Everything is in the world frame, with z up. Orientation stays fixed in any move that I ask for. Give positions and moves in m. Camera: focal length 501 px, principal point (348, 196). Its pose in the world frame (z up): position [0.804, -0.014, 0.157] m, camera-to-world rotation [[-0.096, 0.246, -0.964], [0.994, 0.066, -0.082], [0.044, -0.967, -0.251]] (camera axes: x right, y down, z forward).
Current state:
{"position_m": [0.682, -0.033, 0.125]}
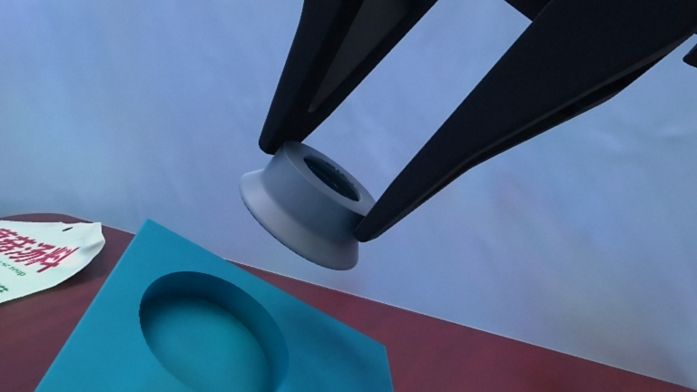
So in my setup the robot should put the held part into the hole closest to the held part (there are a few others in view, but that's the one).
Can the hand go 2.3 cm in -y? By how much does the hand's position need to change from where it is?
[0.000, -0.023, 0.000]
